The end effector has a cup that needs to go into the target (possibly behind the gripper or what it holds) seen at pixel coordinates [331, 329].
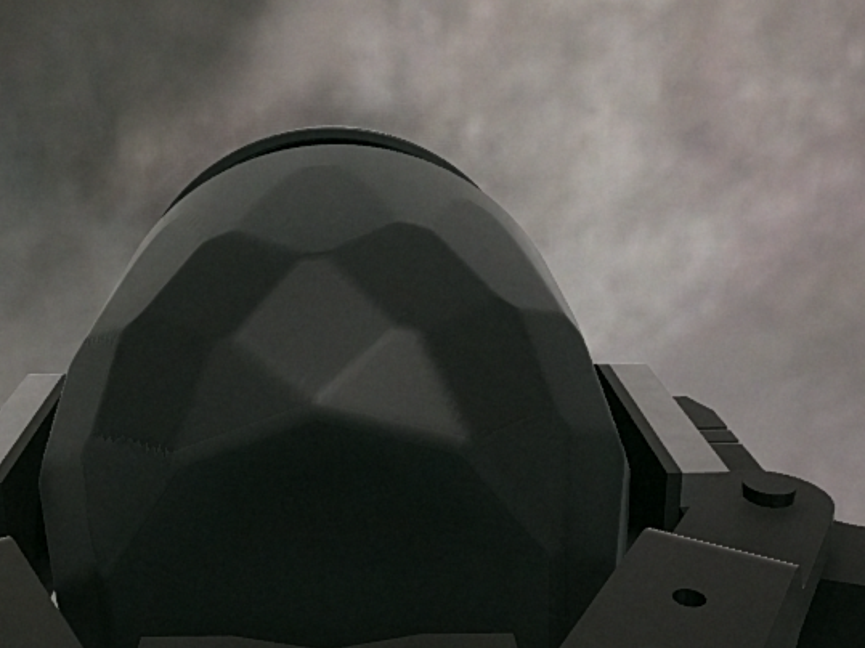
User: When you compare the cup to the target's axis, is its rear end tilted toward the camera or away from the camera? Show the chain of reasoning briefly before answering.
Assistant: Leading end at (336, 375)
50 mm back along its center line: (333, 537)
If it were straight, that would be at (335, 526)
The difference has a component of 11.5 px away from the camera
At about 7.69 px/mm, that's 11.5 / 7.69 = 1.5 mm
Its rear end leans asin(1.5 / 50) = 2° that way, so its leading end points toward the camera
So: Away

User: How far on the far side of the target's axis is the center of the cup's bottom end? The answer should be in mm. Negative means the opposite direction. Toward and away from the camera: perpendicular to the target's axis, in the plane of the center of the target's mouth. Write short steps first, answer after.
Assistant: Leading end at (336, 375), target at (331, 329)
Gap along the axis ≈ 46.5 mm
Pushed straight in, it lands at (336, 295)
Its miss has a component of 33.8 px toward the camera
Scale that way ≈ 4.66 px/mm
Offset = 33.8 / 4.66 = 7.3 mm
So: -7.3
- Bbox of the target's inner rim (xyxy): [142, 140, 522, 502]
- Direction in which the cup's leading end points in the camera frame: [0.03, -0.30, 0.95]
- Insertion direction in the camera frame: [0.02, -0.27, 0.96]
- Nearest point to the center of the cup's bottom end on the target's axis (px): (329, 417)
